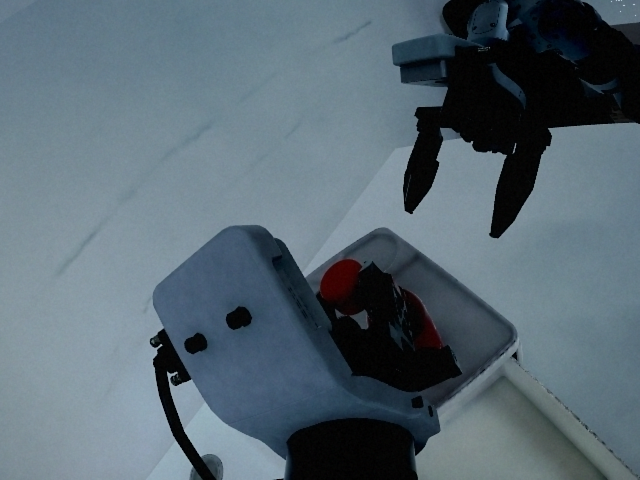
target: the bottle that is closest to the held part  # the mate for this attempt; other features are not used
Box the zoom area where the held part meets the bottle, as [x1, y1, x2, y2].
[320, 240, 430, 350]
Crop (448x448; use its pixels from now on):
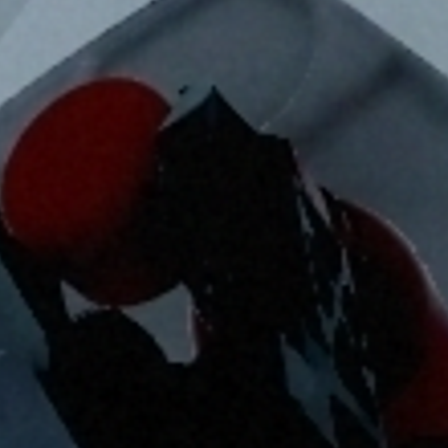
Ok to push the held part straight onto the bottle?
Not yet. Swing the held part's rear end 7° right and 2° farther from the camera, pivoting on its lower end. Move the held part 14 mm right. Then push it straight on.
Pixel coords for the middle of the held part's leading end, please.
[147, 223]
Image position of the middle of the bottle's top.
[228, 187]
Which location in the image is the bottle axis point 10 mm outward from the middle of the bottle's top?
[202, 147]
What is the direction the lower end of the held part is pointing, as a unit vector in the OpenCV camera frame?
[0.60, 0.61, 0.52]
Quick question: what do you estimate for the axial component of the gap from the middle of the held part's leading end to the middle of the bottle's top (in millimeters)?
4
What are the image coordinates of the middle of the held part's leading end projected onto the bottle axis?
[218, 171]
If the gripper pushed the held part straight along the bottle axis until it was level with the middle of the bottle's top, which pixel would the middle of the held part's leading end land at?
[158, 238]
